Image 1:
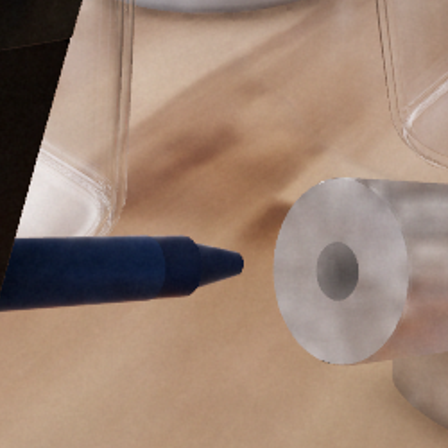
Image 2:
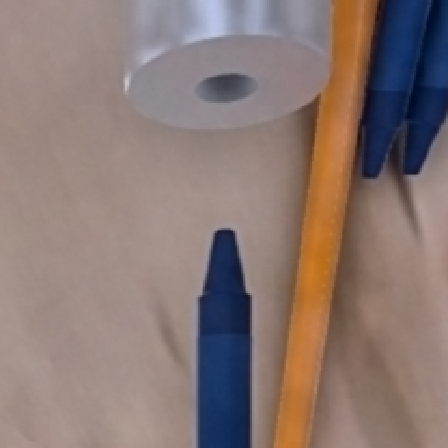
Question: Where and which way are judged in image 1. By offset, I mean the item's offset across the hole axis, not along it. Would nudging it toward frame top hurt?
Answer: Yes
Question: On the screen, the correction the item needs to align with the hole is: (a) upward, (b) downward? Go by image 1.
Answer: (b) downward
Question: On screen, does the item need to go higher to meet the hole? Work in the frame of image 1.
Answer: No
